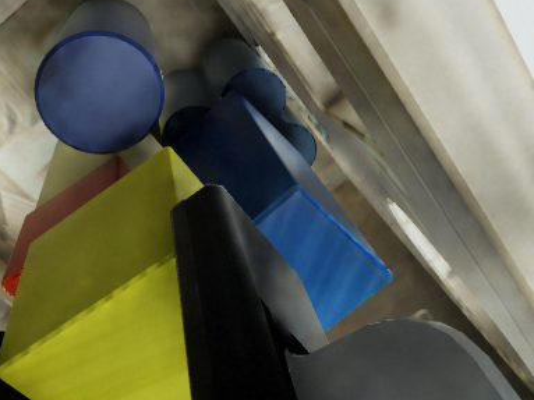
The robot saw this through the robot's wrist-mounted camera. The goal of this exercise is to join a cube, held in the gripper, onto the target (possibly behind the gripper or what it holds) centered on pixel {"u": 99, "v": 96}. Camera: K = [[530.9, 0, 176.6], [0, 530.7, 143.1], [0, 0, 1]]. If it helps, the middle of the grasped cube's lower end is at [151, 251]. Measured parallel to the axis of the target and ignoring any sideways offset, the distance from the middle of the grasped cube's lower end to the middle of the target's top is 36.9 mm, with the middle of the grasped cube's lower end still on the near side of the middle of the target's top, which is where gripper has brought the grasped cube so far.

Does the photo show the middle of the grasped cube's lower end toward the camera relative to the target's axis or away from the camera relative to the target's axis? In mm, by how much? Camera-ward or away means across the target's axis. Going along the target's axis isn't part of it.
Away, 15.9 mm
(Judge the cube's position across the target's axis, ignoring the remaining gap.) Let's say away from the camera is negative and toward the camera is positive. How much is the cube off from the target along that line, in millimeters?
-15.9 mm
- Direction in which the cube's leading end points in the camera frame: [-0.07, -0.42, 0.90]
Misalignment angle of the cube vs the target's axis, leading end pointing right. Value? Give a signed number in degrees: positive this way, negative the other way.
0
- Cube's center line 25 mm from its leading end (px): [157, 368]
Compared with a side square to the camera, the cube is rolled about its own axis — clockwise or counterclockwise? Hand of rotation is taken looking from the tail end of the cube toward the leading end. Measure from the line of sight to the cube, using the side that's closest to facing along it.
Counterclockwise
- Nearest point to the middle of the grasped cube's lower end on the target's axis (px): [88, 166]
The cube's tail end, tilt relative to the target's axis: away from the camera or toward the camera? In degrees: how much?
Away, 3°
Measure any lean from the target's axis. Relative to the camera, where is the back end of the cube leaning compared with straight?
Away from the camera
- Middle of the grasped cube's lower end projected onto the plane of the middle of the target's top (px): [145, 162]
